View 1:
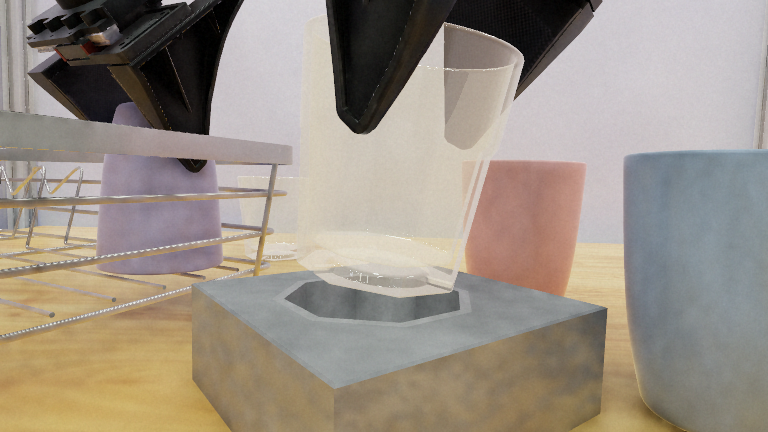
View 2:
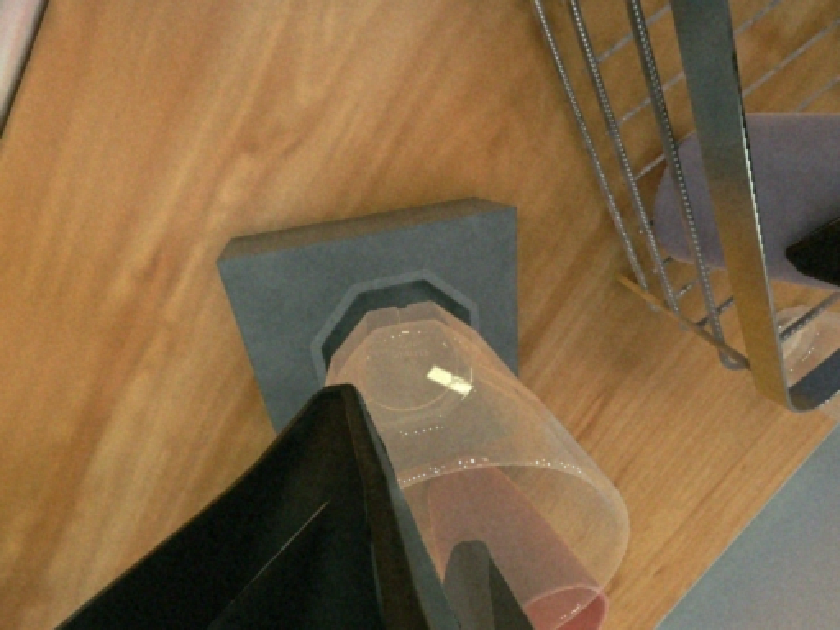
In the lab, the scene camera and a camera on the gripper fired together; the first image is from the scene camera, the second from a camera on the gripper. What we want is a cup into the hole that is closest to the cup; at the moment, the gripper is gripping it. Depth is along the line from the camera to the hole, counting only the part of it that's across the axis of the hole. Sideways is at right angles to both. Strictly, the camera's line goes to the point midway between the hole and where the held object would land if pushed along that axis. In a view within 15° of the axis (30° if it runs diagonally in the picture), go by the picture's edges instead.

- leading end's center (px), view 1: x=377, y=269
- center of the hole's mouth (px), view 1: x=375, y=294
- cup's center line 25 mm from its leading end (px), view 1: x=387, y=210
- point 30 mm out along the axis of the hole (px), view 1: x=377, y=223
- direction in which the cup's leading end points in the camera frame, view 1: [-0.16, 0.98, 0.16]
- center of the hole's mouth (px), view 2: x=402, y=355
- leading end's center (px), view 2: x=408, y=368
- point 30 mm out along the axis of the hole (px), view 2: x=422, y=390
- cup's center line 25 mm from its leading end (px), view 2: x=418, y=405
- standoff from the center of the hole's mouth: 10.8 mm
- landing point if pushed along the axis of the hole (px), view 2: x=402, y=356
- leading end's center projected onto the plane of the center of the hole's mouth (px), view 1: x=376, y=294
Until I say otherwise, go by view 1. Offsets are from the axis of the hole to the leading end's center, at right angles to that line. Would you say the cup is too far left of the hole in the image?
No
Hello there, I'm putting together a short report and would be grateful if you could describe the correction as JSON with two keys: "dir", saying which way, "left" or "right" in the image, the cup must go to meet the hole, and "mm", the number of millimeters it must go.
{"dir": "left", "mm": 0.6}
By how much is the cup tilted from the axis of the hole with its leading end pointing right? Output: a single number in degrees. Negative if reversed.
-7.4
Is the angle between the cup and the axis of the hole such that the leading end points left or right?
left
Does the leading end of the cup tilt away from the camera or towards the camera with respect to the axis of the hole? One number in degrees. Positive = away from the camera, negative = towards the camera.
4.3
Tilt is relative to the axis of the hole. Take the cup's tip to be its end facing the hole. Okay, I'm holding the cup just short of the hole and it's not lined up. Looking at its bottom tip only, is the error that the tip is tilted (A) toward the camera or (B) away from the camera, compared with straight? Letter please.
B
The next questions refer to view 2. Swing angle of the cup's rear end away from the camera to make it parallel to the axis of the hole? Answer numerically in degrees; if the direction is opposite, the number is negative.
-1.0
